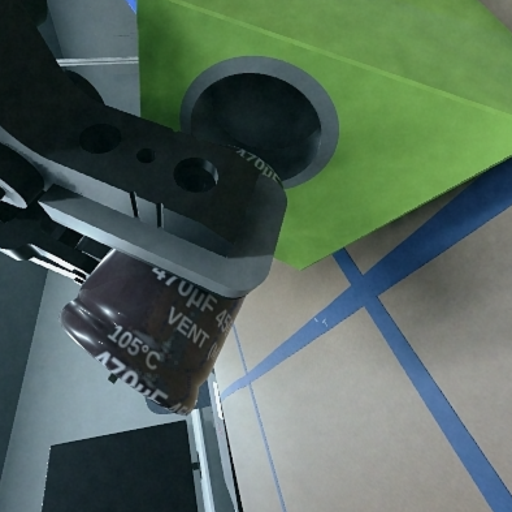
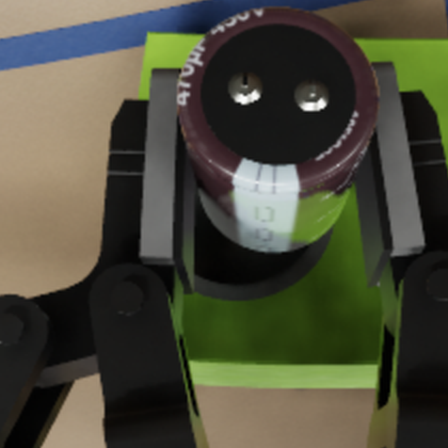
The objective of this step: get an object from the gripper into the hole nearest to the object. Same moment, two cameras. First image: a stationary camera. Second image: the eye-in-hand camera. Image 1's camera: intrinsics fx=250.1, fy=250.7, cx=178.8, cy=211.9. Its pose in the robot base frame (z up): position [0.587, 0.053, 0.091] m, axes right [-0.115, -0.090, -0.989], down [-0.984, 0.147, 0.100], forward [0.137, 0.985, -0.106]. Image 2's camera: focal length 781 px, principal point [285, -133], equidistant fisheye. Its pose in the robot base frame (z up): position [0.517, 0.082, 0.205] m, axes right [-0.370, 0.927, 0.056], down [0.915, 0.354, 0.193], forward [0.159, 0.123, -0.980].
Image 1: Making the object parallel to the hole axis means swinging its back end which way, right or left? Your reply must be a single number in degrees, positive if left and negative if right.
-7

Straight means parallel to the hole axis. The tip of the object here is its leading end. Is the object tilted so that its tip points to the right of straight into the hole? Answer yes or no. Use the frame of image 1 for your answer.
yes

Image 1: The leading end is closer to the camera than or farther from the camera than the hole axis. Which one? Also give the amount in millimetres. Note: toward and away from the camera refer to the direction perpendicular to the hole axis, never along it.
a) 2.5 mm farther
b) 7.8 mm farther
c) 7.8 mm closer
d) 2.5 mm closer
b

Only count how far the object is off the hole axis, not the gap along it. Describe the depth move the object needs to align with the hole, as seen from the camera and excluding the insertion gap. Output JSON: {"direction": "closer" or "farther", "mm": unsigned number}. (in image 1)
{"direction": "closer", "mm": 7.8}
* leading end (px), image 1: [232, 187]
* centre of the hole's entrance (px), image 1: [248, 138]
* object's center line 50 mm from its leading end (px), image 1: [121, 362]
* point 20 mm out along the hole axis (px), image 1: [224, 190]
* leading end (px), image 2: [273, 182]
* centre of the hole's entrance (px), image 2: [237, 208]
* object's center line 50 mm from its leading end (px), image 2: [278, 92]
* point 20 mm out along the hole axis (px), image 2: [233, 173]
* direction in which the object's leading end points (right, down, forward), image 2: [-0.03, 0.63, 0.78]
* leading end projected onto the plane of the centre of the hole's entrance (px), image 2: [272, 203]
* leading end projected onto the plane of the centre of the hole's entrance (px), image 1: [245, 159]

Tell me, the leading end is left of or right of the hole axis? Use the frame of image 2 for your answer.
right

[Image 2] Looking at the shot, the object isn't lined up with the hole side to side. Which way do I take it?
Left
